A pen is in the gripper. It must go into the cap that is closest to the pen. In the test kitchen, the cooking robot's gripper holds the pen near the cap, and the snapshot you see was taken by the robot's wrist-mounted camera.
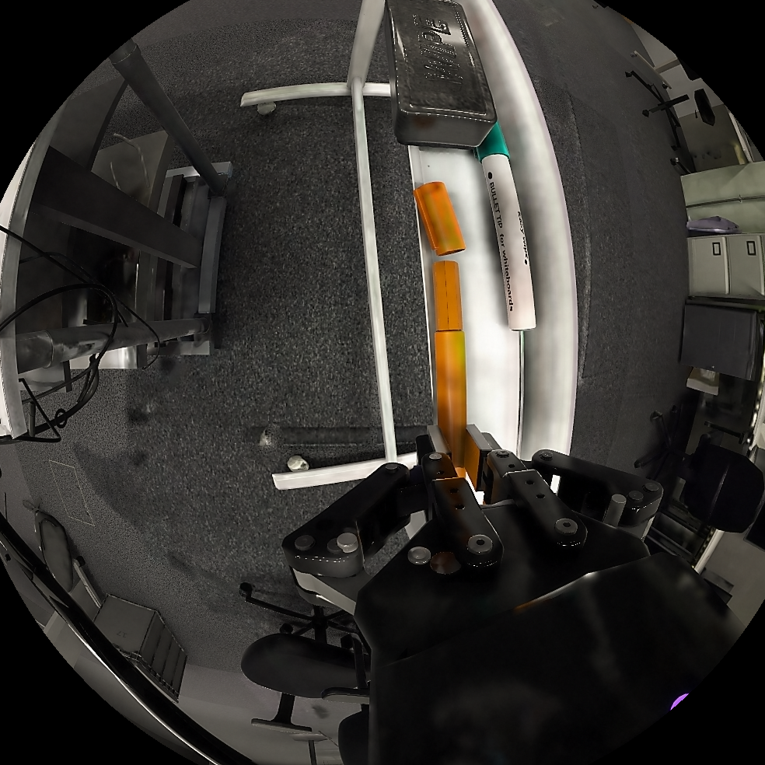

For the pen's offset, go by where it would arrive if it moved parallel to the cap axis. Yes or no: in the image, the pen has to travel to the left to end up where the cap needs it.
No
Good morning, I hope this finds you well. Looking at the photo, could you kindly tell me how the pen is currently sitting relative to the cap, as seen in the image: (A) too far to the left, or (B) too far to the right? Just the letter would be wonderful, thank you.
A
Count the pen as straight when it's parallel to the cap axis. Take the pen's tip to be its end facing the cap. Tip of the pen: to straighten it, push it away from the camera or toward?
Toward
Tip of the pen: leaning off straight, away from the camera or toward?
Away
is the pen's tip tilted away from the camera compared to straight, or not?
yes
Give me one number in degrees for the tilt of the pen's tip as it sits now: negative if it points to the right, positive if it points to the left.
-10°
